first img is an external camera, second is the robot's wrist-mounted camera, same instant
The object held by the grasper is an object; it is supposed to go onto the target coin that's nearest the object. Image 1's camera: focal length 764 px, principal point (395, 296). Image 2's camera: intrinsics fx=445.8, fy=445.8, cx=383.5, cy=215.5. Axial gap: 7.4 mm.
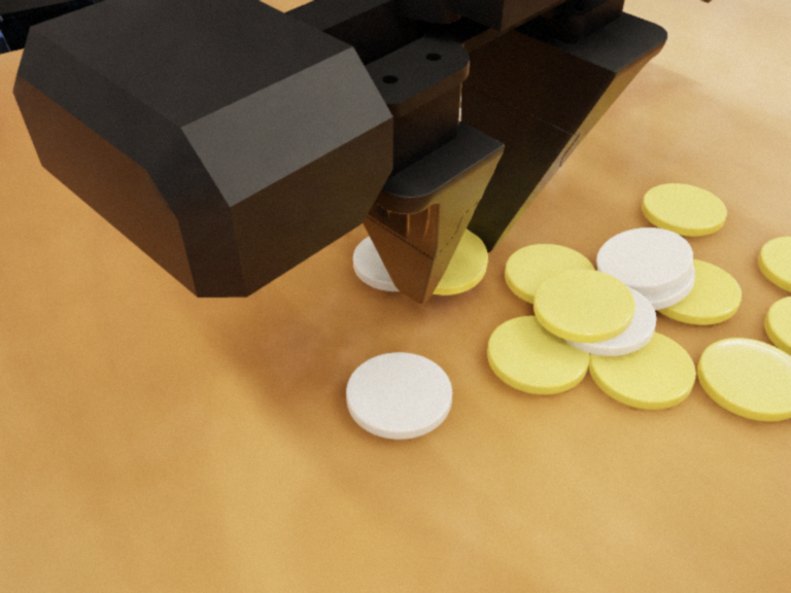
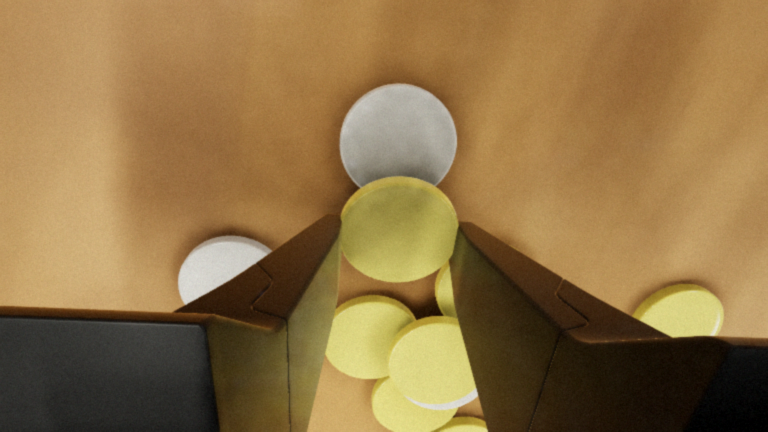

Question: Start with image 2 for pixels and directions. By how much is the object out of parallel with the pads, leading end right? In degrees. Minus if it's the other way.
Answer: 1
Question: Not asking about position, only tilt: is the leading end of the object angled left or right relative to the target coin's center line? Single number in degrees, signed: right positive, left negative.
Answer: 6
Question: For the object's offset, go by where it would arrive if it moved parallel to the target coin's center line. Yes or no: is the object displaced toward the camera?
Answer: No
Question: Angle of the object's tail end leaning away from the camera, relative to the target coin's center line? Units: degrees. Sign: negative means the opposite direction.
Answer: 7
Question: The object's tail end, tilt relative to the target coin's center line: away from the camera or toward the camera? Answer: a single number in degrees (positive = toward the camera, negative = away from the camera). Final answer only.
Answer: -7
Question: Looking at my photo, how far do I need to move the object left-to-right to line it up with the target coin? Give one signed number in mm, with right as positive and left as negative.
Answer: +6 mm
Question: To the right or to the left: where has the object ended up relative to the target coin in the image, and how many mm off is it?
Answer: To the left, 6 mm
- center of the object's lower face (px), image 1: (440, 260)
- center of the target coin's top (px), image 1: (396, 255)
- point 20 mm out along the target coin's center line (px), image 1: (396, 204)
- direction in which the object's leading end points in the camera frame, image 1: [-0.06, 0.65, 0.76]
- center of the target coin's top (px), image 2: (398, 146)
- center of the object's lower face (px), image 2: (398, 228)
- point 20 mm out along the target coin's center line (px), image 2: (409, 172)
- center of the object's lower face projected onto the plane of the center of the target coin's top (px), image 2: (394, 215)
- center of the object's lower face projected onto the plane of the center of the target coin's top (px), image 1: (439, 279)
